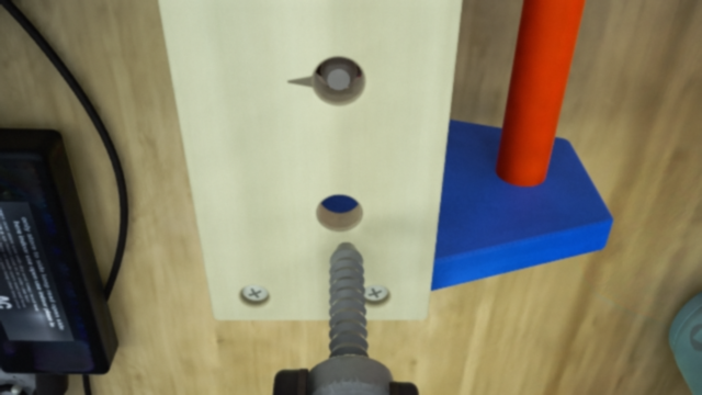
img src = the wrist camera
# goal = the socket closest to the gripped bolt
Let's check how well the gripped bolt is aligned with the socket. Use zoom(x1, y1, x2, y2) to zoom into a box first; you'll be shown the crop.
zoom(240, 150, 420, 330)
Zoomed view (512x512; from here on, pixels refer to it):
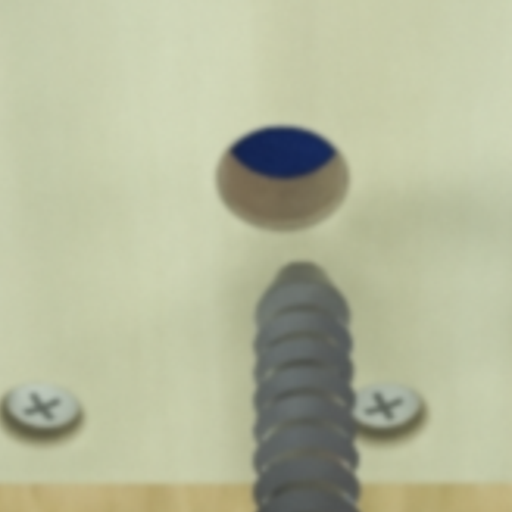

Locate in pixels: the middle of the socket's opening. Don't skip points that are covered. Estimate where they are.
x=282, y=180

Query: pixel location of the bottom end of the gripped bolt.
x=301, y=282

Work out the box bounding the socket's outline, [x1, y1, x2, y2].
[221, 130, 344, 228]

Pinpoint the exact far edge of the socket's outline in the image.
x=282, y=228

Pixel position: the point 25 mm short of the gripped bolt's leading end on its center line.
x=306, y=488

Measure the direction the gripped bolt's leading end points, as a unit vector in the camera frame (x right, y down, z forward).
[-0.02, -0.64, 0.77]

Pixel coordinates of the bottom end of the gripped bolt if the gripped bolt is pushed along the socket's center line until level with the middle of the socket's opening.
x=301, y=216

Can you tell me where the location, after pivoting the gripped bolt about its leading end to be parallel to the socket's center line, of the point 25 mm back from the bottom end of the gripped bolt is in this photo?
x=301, y=475

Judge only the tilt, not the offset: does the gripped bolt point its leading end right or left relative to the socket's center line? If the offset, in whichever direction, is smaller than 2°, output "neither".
neither

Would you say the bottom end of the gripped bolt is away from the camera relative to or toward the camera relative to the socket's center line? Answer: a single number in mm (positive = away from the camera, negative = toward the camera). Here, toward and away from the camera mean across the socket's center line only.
4.5

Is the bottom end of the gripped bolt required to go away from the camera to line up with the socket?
no

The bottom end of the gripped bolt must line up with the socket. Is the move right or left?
left

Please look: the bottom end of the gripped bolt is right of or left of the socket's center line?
right

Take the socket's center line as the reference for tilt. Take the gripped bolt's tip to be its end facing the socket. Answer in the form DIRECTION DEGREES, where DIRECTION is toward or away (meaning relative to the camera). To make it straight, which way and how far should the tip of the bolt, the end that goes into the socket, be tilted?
away 4
